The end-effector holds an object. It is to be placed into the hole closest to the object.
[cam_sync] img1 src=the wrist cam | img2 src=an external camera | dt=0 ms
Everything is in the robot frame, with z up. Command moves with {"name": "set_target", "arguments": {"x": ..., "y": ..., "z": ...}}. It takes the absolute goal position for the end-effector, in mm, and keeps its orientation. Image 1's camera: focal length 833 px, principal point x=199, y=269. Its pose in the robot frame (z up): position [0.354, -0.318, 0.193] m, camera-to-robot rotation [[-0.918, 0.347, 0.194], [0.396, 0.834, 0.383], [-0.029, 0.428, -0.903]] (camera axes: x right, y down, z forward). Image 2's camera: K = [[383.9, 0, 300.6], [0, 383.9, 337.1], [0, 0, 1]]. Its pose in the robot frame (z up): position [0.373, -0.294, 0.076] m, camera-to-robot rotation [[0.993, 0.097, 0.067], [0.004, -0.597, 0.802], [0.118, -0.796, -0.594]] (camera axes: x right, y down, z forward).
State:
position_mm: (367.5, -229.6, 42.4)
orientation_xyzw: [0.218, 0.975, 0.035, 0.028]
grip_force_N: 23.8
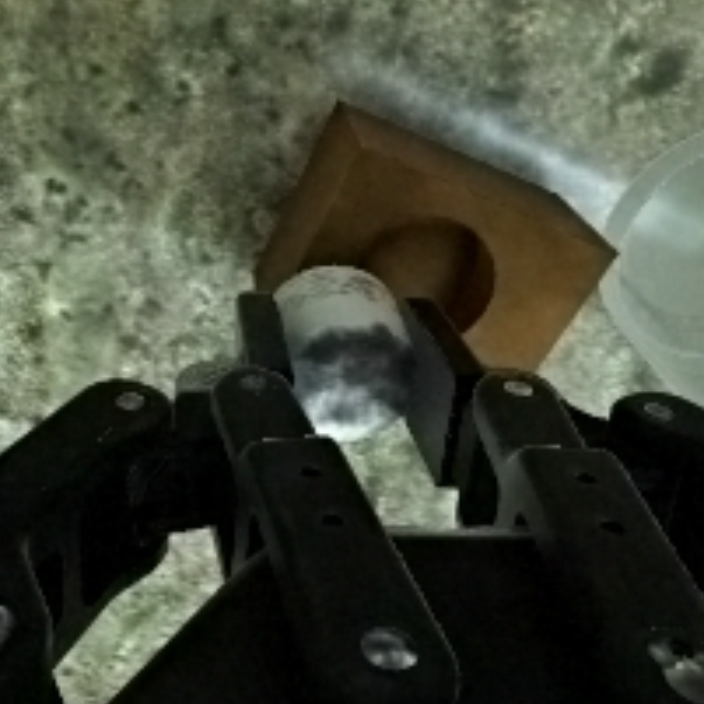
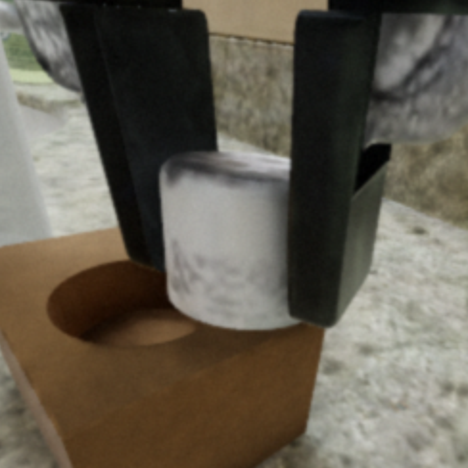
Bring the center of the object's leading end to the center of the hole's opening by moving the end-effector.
{"name": "set_target", "arguments": {"x": 347.4, "y": -229.4, "z": 38.8}}

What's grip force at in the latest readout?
23.8 N
